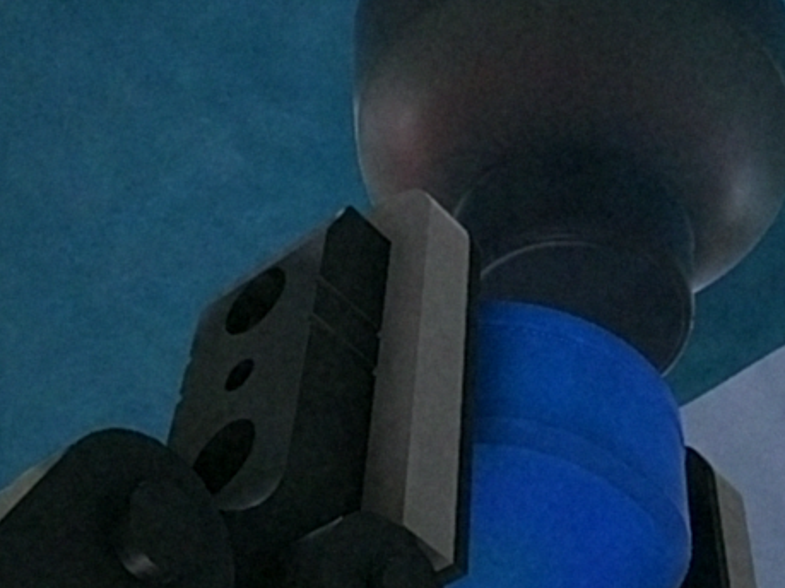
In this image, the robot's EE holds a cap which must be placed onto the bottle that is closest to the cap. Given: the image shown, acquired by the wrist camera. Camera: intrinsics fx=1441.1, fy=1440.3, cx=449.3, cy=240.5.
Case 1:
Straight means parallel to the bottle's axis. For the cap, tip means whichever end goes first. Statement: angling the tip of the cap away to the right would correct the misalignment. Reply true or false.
true

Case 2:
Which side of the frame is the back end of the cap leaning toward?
Right

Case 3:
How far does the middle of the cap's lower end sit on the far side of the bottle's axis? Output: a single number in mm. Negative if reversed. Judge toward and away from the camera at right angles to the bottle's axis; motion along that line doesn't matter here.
-11.2

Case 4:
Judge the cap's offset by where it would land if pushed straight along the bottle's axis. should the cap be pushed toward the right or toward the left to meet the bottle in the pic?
toward the right

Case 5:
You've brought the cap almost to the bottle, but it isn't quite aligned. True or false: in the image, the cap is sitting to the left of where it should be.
True

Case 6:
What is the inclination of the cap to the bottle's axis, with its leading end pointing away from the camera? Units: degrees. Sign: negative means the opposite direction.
-3

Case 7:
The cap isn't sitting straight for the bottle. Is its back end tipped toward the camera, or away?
Away
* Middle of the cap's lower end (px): (499, 431)
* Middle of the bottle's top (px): (568, 327)
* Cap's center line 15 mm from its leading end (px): (498, 566)
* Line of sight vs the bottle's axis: 42°
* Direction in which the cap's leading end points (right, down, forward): [0.03, -0.66, 0.75]
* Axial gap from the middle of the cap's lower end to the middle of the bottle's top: 27.2 mm
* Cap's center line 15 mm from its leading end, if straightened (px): (493, 561)
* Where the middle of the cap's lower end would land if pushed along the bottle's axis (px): (507, 247)
